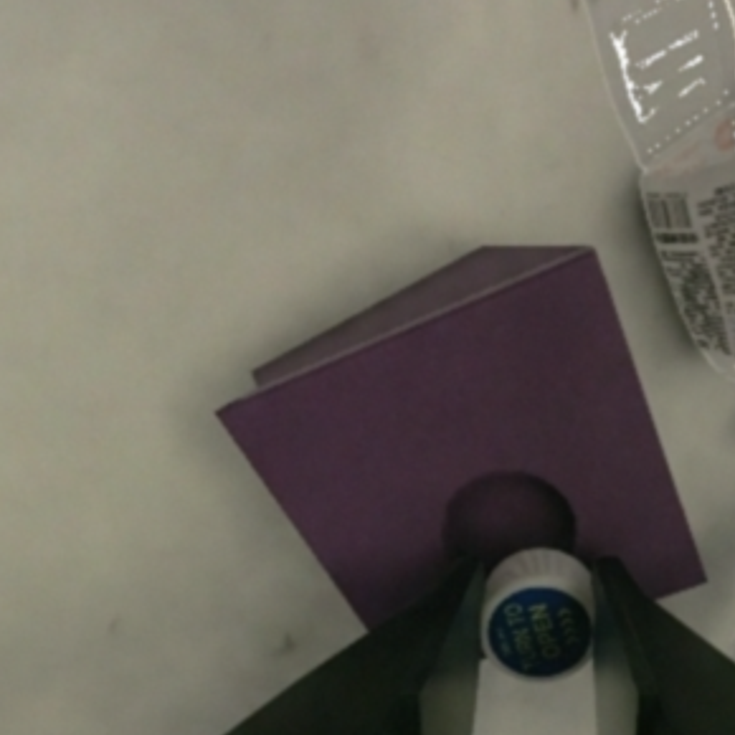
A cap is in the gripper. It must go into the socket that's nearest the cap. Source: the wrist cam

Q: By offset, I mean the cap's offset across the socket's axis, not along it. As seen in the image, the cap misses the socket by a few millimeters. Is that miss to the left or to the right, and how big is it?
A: To the right, 9.2 mm
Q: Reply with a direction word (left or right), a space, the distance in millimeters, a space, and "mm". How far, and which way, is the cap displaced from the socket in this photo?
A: right 9.2 mm
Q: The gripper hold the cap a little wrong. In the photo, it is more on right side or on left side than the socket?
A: Right side
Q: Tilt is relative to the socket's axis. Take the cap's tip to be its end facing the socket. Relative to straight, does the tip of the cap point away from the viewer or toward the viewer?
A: away
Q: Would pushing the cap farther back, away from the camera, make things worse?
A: Yes
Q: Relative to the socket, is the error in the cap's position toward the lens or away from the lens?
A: Away from the lens
